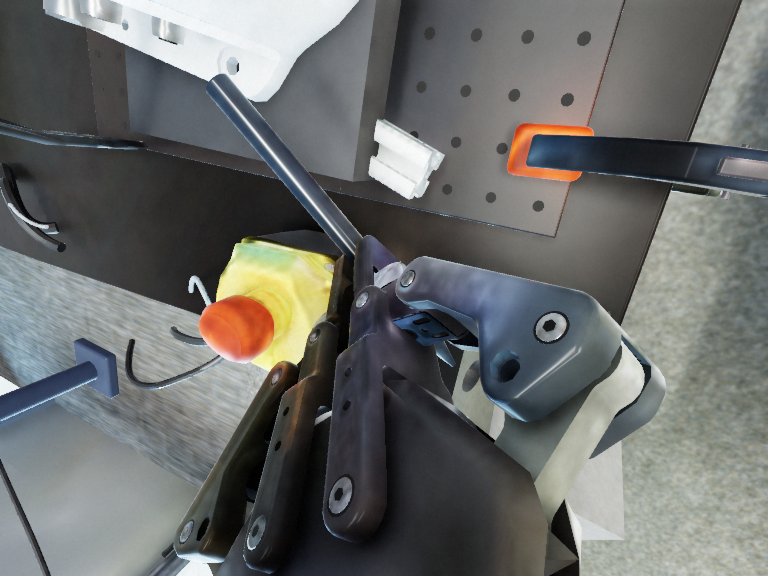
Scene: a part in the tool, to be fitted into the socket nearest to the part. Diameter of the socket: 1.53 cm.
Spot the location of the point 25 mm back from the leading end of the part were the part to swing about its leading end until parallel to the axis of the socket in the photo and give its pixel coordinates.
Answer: [403, 337]
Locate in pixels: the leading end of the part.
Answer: [453, 365]
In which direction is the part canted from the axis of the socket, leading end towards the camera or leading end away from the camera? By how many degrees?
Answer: 6° away
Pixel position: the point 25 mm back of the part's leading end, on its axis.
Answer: [417, 321]
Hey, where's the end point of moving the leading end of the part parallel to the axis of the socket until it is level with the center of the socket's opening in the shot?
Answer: [472, 375]
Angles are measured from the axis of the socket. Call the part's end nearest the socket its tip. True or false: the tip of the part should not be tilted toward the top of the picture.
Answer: False
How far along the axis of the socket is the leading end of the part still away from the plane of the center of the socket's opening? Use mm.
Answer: 9 mm
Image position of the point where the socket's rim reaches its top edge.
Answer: [480, 359]
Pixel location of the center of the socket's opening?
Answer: [472, 375]
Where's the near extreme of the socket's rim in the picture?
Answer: [478, 379]
